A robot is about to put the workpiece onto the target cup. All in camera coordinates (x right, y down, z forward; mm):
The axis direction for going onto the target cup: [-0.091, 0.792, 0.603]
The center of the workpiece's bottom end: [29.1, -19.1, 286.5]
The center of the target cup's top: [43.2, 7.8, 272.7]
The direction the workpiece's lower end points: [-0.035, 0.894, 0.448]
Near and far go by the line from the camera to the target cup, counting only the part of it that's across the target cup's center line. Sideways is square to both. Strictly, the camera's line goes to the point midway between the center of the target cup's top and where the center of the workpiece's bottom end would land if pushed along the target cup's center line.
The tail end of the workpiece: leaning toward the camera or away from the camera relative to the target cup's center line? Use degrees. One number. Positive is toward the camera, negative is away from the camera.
-10
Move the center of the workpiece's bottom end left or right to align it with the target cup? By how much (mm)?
20.8 mm right
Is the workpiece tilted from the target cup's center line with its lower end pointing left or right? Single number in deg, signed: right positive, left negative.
5
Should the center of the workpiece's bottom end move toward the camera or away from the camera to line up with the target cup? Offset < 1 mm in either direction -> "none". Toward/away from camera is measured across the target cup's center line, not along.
Toward
